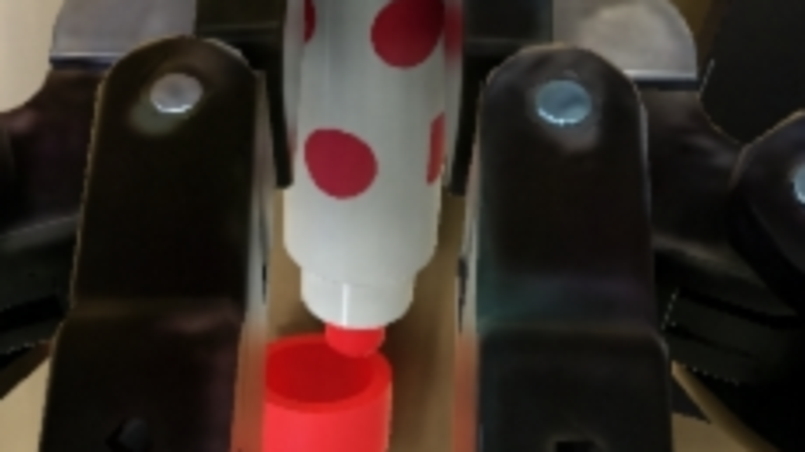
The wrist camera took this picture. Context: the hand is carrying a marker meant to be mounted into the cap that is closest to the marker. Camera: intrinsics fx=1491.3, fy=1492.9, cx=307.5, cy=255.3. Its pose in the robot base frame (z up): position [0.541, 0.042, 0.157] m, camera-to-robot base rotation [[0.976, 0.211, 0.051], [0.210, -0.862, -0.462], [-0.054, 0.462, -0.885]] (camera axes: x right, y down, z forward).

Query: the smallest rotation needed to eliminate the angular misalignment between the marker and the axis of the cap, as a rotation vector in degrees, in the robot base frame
[-10, -2, 1]
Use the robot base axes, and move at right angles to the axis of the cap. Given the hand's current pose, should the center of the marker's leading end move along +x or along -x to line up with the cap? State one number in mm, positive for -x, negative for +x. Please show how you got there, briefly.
Move right ≈ -4.3 mm, along [0.98, 0.20, -0.03]
Move to the far side ≈ -2.2 mm, along [-0.03, -0.01, -1.00]
x: -4.3 × 0.98 + -2.2 × -0.03 = -4.1 mm
=> 4.1
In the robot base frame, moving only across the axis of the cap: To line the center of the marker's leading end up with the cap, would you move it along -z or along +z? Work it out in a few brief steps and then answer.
Move right ≈ -4.3 mm, along [0.98, 0.20, -0.03]
Move to the far side ≈ -2.2 mm, along [-0.03, -0.01, -1.00]
z: -4.3 × -0.03 + -2.2 × -1.0 = 2.3 mm
=> +z
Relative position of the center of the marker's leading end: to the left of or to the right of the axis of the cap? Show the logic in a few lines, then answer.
Leading end at (354, 343), cap at (317, 371)
Gap along the axis ≈ 2.6 mm
Pushed straight in, it lands at (353, 362)
Its miss has a component of 36.7 px right
Scale that way ≈ 8.51 px/mm
Offset = 36.7 / 8.51 = 4.3 mm
=> Right
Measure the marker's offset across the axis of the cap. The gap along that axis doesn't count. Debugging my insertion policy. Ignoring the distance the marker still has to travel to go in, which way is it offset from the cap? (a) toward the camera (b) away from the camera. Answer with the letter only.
b
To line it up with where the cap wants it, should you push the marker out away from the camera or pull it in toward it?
Pull in
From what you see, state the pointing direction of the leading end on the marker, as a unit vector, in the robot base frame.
[0.18, -0.97, -0.17]
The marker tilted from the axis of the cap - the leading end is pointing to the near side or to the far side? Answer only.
Far side
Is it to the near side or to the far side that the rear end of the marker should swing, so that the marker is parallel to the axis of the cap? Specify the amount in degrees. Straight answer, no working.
10° to the far side
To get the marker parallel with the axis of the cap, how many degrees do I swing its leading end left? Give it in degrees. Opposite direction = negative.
-1
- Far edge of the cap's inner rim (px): (318, 342)
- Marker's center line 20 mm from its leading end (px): (361, 204)
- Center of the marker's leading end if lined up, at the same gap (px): (317, 352)
